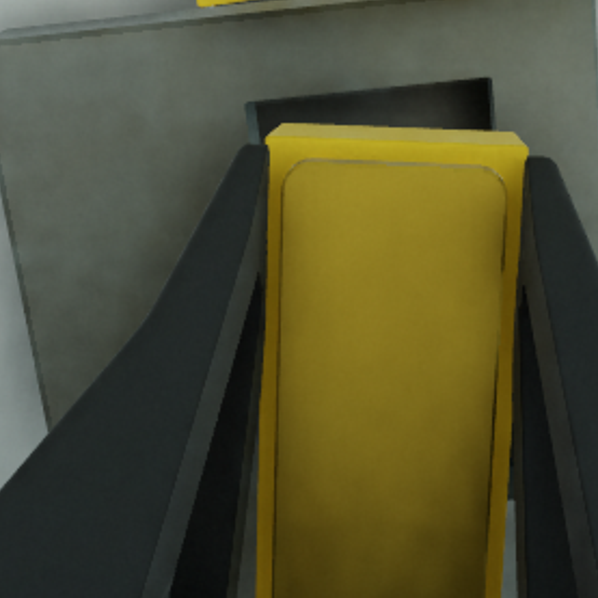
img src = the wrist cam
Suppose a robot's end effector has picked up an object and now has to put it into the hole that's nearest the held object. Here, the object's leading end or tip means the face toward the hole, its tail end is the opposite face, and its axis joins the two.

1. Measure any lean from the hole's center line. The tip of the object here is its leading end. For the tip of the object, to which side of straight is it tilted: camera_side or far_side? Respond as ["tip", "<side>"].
["tip", "far_side"]

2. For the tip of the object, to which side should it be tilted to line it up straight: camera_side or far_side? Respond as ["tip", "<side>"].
["tip", "camera_side"]

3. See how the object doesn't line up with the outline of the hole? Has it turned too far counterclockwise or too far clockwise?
clockwise

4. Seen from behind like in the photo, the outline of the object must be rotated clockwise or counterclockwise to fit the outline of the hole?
counterclockwise

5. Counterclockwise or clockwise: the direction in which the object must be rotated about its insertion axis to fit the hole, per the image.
counterclockwise
